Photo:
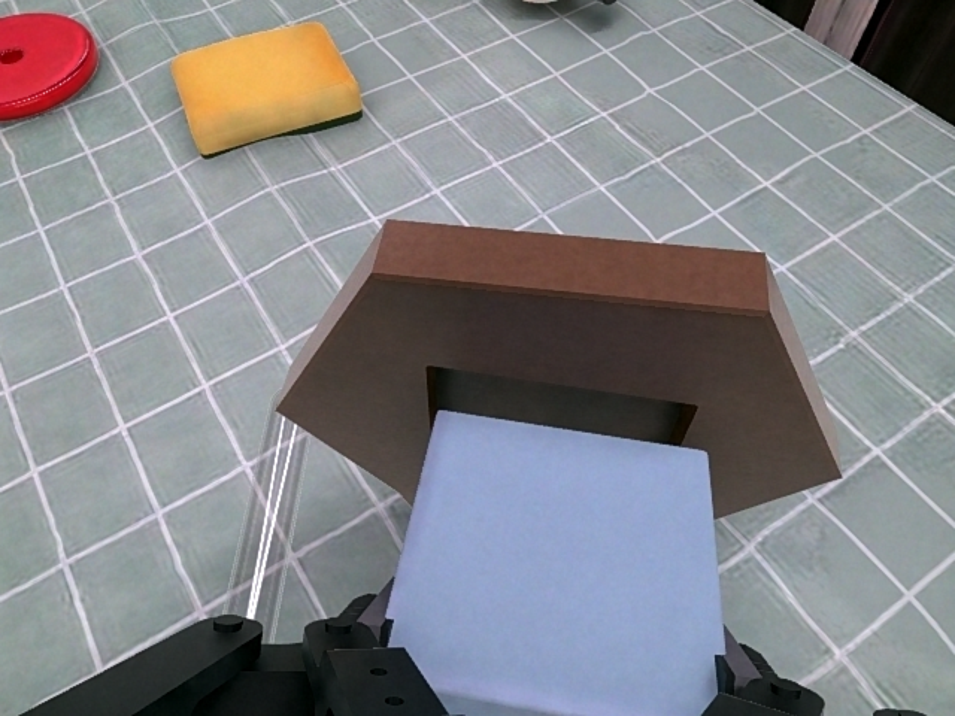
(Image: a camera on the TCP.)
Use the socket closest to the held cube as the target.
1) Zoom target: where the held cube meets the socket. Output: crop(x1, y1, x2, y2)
crop(260, 126, 850, 716)
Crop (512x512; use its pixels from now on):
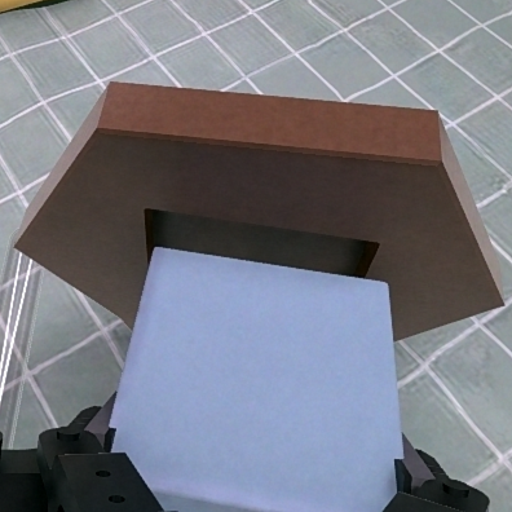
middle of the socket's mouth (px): (249, 277)
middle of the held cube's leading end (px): (256, 330)
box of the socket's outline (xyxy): [131, 207, 384, 331]
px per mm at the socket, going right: 3.0
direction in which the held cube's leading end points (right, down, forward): [0.16, -0.68, 0.72]
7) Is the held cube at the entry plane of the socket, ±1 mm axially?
no
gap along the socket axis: 17 mm
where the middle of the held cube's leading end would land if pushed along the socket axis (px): (261, 284)
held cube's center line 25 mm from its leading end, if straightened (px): (249, 409)
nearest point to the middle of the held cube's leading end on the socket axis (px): (244, 324)
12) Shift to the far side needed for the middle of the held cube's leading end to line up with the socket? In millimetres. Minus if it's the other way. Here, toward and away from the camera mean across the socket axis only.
-4
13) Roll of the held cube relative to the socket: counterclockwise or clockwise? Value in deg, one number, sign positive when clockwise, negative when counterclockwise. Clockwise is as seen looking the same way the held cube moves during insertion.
-1
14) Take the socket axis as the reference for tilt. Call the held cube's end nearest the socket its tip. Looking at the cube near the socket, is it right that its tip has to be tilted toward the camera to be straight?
Yes
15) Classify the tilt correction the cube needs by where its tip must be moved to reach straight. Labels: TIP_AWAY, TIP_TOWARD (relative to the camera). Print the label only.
TIP_TOWARD
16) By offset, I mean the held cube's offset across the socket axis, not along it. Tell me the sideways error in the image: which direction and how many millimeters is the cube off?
Right, 4 mm
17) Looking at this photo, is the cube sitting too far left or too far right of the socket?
It's sitting too far right.
